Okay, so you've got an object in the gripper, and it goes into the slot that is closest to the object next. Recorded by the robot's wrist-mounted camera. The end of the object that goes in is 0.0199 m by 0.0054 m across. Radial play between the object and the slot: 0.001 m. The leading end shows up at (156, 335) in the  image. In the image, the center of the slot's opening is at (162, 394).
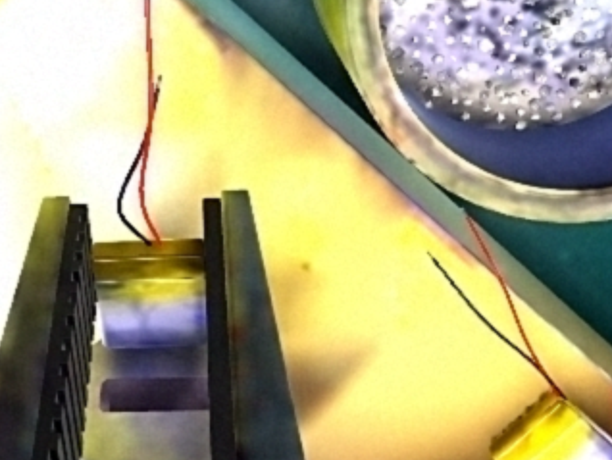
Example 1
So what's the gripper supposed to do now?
Swing the object's rear end 17 deg away from the viewer, pivoting on its leading end. Shift the object 12.4 mm toward the viewer. Then guide it straight in.
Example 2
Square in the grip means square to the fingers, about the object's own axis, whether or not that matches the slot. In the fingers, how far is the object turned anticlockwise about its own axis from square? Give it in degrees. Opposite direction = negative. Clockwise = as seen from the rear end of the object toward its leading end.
0
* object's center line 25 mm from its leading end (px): (149, 261)
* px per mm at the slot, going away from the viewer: 4.5
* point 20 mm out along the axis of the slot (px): (157, 307)
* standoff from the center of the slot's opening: 1.8 mm
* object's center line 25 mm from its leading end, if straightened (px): (150, 228)
